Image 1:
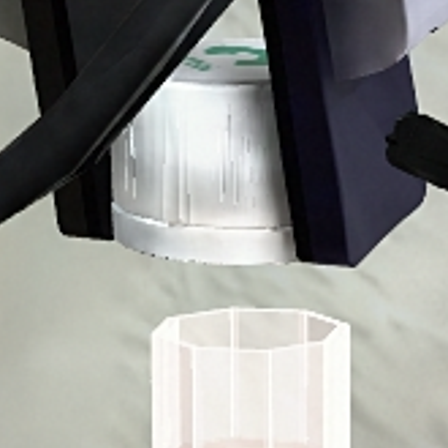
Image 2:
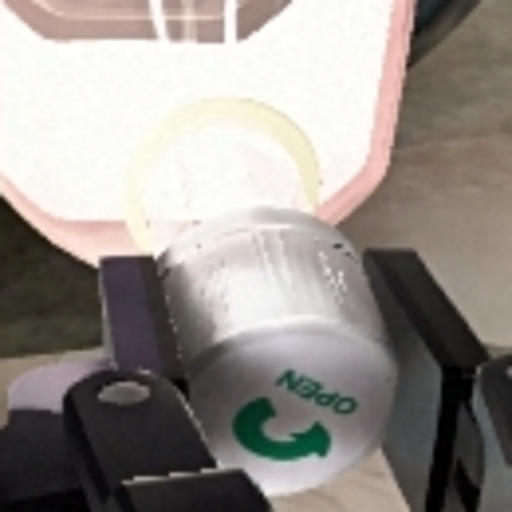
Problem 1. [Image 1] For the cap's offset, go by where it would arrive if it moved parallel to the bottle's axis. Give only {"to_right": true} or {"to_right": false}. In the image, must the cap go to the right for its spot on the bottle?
{"to_right": true}
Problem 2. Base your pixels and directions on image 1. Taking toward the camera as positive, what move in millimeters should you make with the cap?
-3.8 mm
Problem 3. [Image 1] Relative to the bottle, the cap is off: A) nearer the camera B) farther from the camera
A
